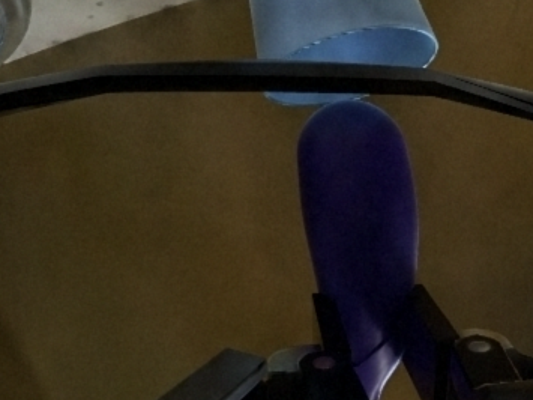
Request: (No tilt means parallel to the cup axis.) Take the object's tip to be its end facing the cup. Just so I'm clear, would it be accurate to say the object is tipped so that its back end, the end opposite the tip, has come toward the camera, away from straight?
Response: No

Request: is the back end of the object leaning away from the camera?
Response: yes

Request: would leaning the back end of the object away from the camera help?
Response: no

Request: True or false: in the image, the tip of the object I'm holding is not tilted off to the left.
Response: True

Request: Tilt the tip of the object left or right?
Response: Left

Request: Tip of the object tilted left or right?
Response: Right

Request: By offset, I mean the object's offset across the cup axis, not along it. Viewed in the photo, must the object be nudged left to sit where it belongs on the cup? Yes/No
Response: No

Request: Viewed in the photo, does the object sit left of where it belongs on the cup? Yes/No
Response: Yes

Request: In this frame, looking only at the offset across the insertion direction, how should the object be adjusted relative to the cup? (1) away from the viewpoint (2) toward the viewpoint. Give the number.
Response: 2
